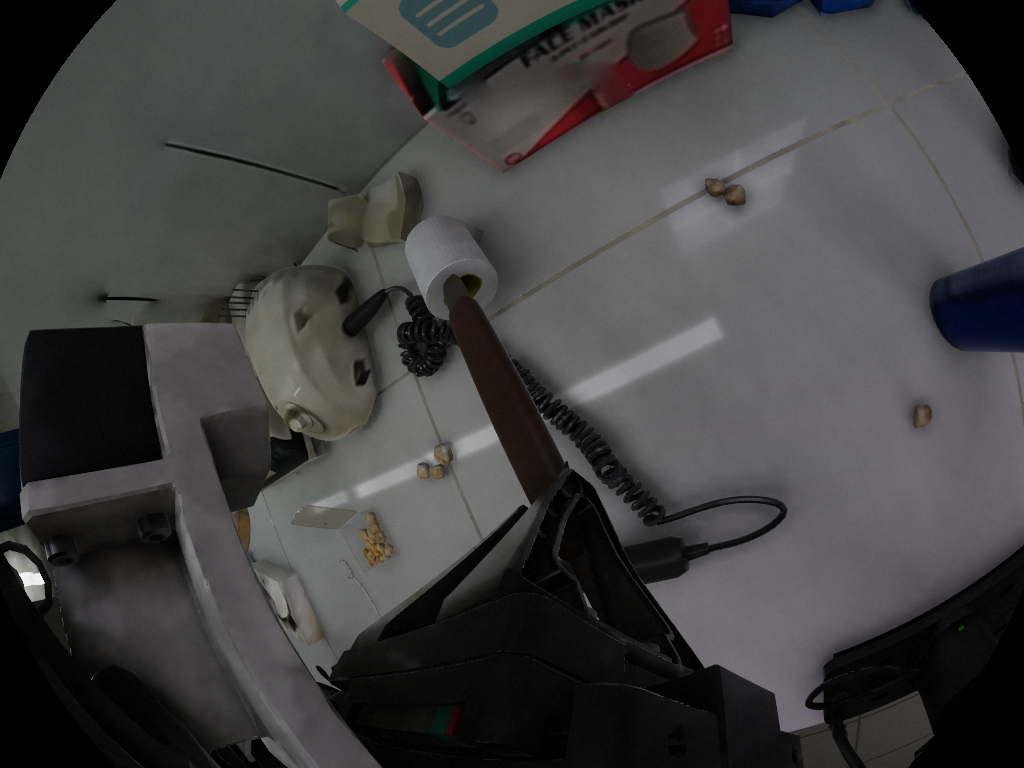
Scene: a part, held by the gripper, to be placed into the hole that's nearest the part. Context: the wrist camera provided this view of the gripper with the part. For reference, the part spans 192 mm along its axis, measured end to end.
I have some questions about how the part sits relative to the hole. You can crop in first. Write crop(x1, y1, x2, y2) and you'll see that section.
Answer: crop(350, 220, 520, 390)
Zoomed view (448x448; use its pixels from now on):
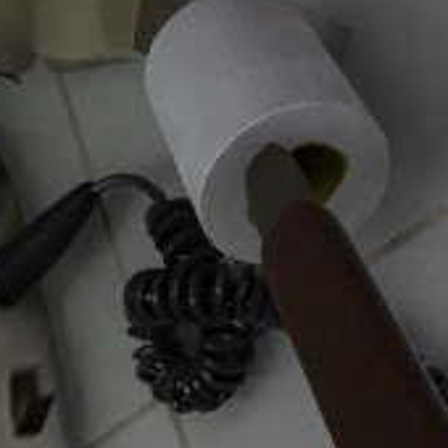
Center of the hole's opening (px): [297, 189]
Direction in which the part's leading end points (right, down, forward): [-0.39, -0.76, 0.53]
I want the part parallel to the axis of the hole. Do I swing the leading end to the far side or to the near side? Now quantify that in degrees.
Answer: 1 degree to the near side
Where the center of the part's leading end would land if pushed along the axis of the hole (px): [256, 153]
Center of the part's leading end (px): [258, 156]
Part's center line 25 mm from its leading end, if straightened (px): [298, 233]
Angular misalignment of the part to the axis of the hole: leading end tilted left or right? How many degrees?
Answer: 1 degree right
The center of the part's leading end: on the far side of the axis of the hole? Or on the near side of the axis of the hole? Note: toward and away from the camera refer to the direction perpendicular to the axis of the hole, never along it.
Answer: Near side
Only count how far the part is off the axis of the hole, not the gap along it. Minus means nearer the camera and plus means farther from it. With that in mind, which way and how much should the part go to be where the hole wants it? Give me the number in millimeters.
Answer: +14.4 mm
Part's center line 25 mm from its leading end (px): [295, 233]
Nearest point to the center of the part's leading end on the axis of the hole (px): [299, 192]
